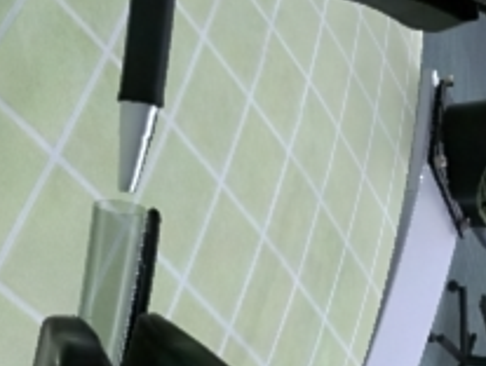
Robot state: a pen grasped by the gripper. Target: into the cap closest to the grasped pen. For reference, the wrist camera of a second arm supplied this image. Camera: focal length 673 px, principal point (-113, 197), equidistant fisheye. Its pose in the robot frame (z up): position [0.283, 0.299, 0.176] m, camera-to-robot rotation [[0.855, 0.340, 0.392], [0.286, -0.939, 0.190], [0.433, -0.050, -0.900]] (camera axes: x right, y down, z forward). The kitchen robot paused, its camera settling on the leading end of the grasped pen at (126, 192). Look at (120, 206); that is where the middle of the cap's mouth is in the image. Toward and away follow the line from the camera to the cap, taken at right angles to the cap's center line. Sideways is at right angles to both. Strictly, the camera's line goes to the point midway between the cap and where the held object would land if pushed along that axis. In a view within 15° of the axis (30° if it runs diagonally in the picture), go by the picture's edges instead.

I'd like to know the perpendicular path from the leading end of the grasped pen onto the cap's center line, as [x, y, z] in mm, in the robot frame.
[-1.4, -0.8, 0.4]
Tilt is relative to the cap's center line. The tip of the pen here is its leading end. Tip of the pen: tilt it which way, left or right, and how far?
2° to the right
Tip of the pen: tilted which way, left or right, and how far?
2° to the left
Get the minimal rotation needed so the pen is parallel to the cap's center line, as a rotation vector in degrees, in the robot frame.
[6, 0, 9]
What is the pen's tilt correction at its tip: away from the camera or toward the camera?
The tip needs 11° away from the camera.
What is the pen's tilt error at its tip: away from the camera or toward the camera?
The tip is off by 11° toward the camera.
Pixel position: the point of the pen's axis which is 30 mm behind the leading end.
(150, 23)
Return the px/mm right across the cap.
5.7
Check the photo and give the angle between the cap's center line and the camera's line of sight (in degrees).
76 degrees
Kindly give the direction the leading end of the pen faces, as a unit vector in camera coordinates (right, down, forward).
[-0.15, 0.98, 0.10]
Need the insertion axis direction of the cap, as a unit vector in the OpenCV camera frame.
[-0.05, 0.97, 0.25]
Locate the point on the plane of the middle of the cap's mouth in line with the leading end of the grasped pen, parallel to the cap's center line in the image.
(124, 205)
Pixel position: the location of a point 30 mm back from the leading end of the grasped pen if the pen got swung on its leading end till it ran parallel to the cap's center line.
(144, 19)
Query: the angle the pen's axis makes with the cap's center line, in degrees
11 degrees
